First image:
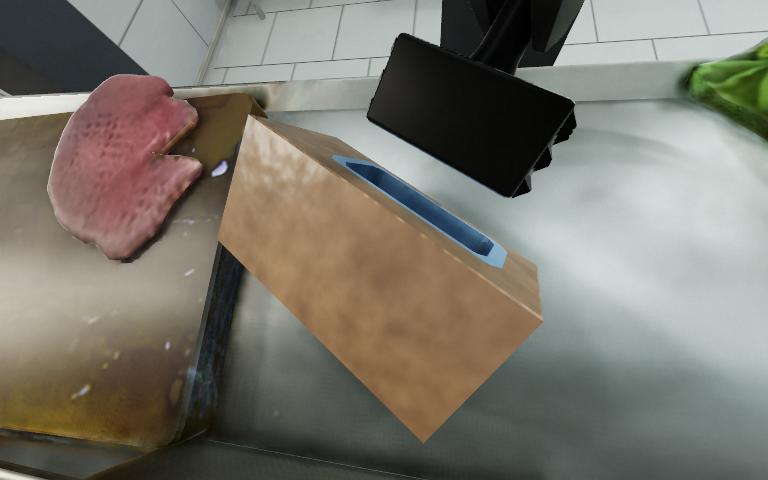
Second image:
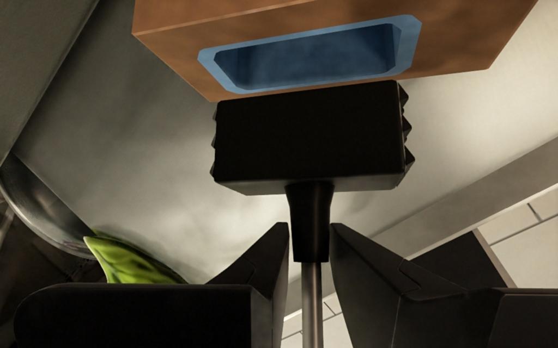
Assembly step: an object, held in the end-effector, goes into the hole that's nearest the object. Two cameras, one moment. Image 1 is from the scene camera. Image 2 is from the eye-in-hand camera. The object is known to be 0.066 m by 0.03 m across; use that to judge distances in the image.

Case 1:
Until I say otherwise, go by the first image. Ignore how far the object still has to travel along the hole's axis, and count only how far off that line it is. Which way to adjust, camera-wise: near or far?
Far.
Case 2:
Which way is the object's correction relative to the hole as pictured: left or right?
Right
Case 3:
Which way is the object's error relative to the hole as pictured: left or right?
Left
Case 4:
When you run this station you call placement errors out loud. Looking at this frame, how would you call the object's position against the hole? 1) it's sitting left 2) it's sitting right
1
